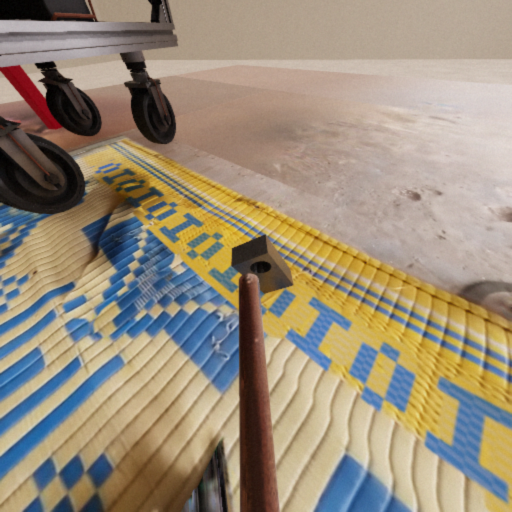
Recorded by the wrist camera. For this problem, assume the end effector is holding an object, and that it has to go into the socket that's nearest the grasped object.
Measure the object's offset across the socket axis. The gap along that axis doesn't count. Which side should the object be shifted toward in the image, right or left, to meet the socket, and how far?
Right, 14.7 mm
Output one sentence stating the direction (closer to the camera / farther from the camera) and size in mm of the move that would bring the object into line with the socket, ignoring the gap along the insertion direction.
Move it 10.4 mm farther from the camera.
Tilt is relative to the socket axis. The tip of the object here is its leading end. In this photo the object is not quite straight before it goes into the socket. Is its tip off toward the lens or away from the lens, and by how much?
Away from the lens, 2°
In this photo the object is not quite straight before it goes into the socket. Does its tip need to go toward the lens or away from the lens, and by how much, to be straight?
Toward the lens, 2°
